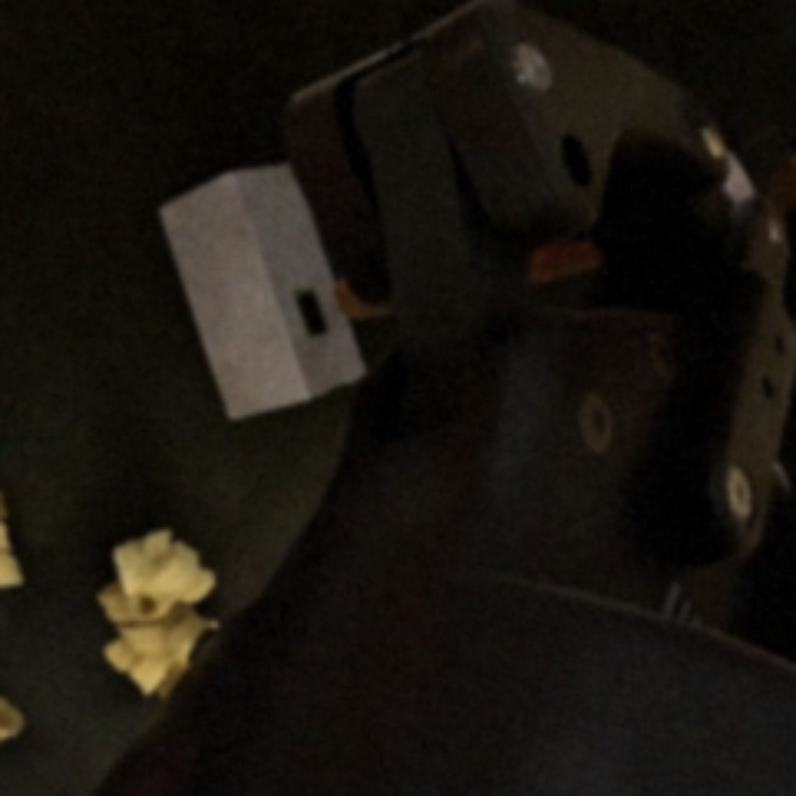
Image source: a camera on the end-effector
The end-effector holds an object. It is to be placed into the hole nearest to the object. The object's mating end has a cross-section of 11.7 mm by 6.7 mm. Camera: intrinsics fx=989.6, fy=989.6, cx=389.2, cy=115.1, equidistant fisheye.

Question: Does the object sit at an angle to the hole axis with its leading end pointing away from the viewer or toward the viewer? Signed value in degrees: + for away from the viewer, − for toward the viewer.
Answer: +11
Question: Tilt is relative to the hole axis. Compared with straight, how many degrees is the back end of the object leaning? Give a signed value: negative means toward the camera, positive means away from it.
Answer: -11°
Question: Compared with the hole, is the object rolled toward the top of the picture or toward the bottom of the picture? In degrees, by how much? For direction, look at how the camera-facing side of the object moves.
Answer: Unclear from this view: probably between 4 degrees up and 24 degrees down. I'd look again from closer, or from another side.
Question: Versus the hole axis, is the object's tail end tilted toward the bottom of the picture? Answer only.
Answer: Yes
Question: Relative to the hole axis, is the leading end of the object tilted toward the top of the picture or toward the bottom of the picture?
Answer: Up
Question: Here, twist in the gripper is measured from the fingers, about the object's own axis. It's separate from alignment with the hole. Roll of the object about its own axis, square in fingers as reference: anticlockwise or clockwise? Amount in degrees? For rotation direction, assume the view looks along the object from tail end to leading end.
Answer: Hard to tell from this view: somewhere between 28 degrees clockwise and 0 degrees. I'd look again from closer, or from another side.
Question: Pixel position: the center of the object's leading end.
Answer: x=343, y=299
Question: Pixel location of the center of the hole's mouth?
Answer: x=311, y=312
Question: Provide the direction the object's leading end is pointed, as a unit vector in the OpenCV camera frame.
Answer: [-0.66, 0.28, 0.70]
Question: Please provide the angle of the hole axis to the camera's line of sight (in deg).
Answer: 49
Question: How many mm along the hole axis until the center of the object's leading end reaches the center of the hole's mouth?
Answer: 12 mm
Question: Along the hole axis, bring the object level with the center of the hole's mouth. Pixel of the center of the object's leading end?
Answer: x=311, y=310
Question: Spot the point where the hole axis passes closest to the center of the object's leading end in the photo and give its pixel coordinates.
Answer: x=343, y=301
